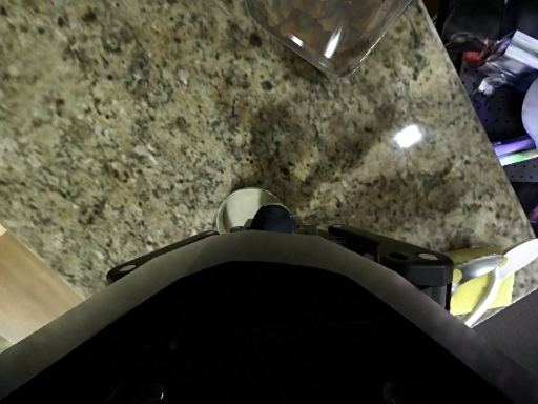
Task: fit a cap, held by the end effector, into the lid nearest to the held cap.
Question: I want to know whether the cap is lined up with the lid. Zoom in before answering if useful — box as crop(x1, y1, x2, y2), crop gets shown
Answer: crop(160, 100, 370, 310)
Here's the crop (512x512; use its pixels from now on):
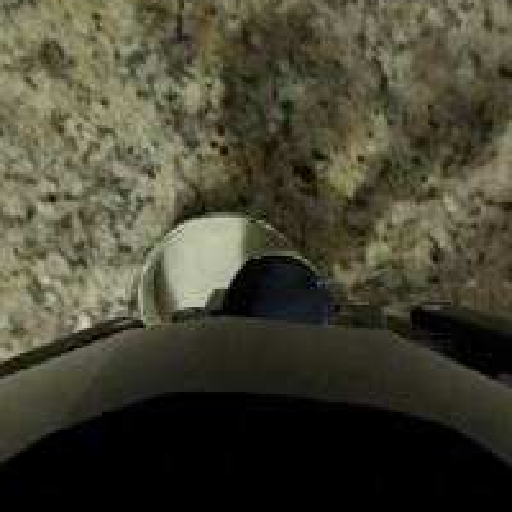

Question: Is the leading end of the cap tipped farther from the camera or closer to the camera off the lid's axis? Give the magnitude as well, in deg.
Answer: Farther, 0.8°

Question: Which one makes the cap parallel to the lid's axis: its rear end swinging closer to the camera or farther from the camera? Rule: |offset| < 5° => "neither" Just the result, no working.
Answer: neither

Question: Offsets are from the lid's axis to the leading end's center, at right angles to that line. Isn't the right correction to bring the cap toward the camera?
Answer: No

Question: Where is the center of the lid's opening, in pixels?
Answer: [225, 298]

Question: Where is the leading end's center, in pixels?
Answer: [277, 297]

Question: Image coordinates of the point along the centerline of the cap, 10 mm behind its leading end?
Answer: [276, 304]

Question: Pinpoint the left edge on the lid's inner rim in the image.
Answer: [142, 294]

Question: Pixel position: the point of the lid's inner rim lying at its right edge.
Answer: [307, 302]

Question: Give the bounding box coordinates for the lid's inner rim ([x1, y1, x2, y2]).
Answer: [142, 217, 306, 375]

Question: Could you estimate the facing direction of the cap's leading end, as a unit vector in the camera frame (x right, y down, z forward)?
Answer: [0.05, -0.14, 0.99]

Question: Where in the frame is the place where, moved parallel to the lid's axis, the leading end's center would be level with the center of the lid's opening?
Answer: [276, 294]

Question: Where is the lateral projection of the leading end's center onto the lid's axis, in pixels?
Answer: [224, 301]
